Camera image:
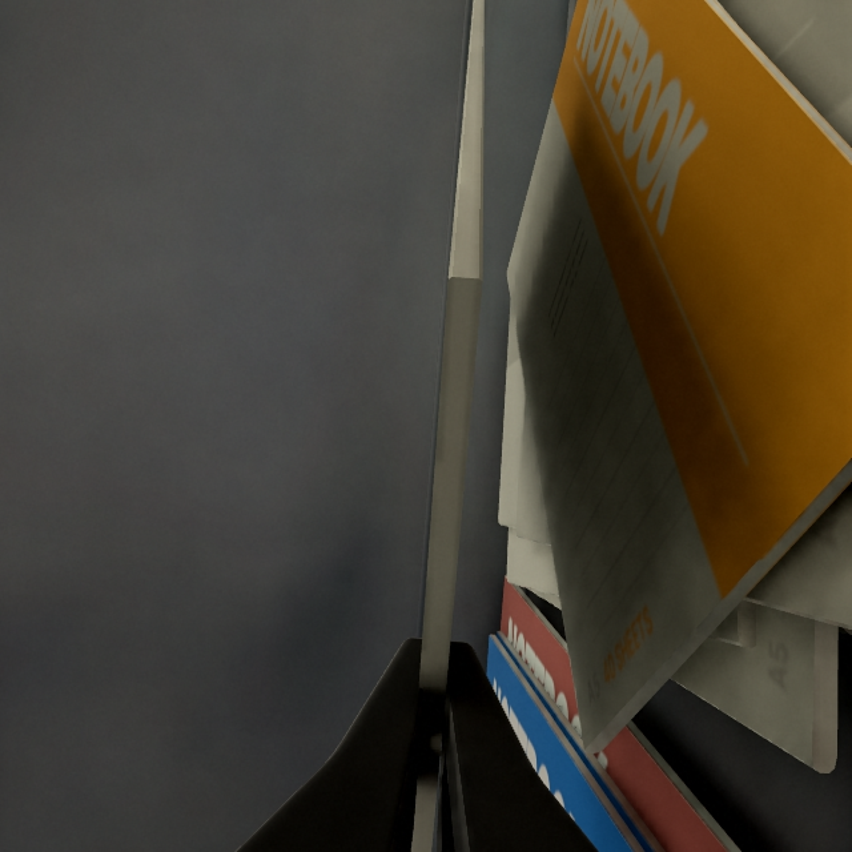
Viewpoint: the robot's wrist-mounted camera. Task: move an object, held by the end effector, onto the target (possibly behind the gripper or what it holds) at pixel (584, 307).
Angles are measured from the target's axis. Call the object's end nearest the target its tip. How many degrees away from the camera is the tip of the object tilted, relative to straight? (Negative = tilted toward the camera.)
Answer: -8°

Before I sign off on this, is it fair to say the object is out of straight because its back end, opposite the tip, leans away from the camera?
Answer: Yes

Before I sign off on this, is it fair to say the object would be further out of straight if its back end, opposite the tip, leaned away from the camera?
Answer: Yes

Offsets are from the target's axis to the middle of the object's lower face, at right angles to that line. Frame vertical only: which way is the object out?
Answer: Toward the bottom

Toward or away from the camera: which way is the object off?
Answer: Toward the camera

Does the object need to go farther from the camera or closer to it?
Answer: Farther from the camera, by 22 mm.
